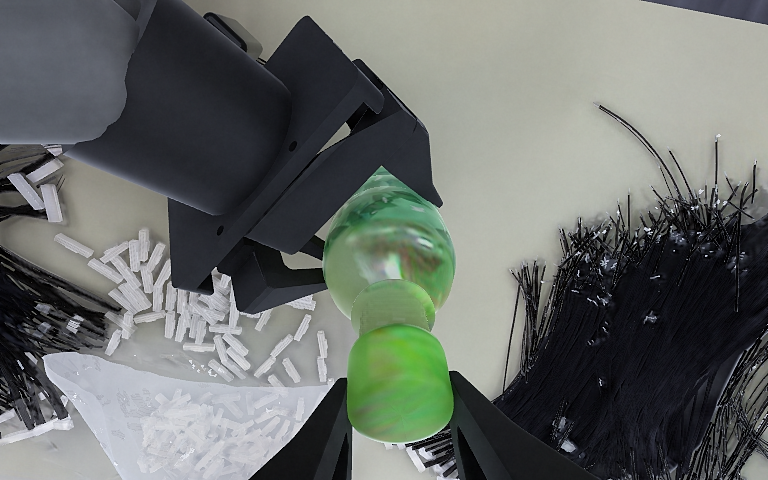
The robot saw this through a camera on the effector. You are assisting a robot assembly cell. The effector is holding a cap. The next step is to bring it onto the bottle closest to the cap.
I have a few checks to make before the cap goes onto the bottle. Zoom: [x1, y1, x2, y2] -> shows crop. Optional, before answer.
[310, 260, 470, 420]
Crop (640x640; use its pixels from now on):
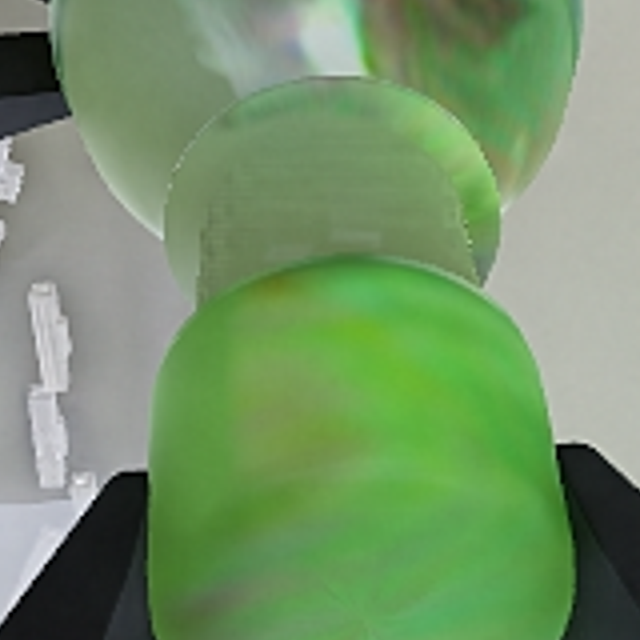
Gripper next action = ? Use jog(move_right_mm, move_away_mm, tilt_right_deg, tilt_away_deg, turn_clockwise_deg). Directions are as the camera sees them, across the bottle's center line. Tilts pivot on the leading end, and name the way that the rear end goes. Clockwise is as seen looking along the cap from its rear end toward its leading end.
jog(0.0, 0.7, -1, -8, 0)
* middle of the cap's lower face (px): (345, 394)
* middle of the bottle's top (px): (342, 353)
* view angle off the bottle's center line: 39.6 degrees
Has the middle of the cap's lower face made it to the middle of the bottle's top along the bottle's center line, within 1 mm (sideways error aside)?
no
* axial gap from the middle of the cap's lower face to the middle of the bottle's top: 5.6 mm
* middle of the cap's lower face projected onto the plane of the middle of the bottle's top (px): (342, 346)
